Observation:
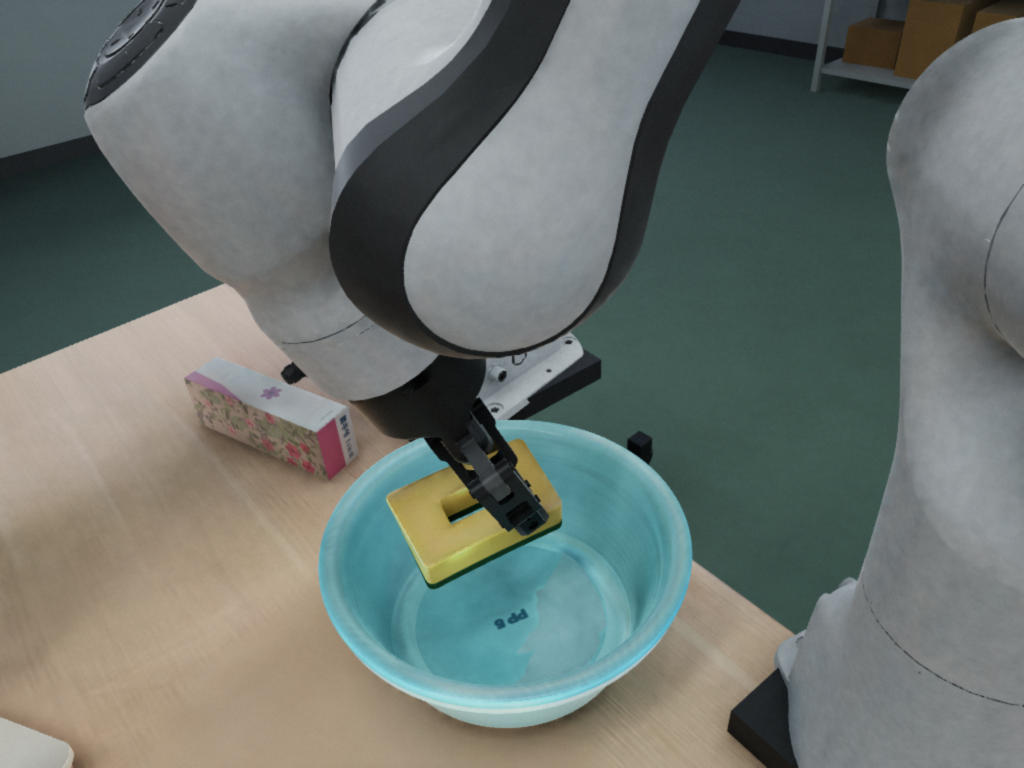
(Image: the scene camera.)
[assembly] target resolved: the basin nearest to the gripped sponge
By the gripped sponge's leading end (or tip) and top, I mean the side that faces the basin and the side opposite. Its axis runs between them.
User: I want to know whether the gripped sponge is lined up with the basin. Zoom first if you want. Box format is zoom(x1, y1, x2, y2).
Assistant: zoom(210, 208, 770, 768)
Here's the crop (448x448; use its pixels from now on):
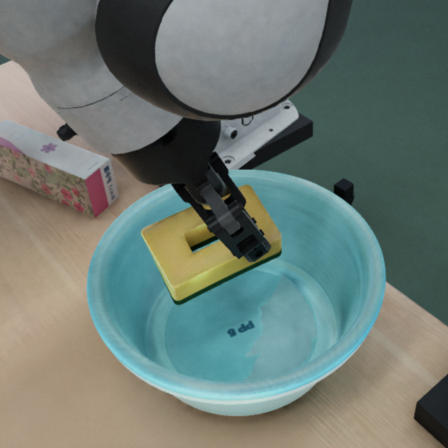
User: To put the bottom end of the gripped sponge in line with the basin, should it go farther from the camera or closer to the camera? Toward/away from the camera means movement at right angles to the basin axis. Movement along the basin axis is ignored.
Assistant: Closer
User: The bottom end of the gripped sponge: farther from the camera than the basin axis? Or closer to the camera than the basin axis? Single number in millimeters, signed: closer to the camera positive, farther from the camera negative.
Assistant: -12.8
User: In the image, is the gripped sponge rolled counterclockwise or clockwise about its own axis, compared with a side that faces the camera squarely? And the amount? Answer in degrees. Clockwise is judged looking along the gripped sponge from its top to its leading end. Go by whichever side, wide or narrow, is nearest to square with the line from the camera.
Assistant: Counterclockwise, 14.9°
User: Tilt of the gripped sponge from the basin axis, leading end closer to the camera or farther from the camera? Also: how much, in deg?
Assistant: Farther, 8.5°
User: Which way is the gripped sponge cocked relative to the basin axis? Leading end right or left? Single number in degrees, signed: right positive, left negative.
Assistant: 3.3
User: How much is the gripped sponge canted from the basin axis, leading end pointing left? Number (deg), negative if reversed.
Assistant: -3.3
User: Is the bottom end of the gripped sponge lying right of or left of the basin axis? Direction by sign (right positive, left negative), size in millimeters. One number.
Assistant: -15.9
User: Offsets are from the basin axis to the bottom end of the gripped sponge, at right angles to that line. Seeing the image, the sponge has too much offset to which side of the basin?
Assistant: The left
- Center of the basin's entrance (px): [235, 269]
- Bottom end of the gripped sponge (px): [215, 251]
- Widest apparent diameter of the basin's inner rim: 256 px
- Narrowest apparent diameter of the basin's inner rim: 195 px
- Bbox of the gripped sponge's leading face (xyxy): [147, 202, 284, 307]
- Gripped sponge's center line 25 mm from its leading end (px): [211, 234]
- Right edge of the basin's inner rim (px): [361, 255]
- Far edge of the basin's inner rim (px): [226, 187]
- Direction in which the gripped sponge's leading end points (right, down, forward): [0.10, 0.70, 0.70]
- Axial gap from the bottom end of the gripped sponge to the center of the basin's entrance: 10.1 mm
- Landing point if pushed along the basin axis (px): [216, 260]
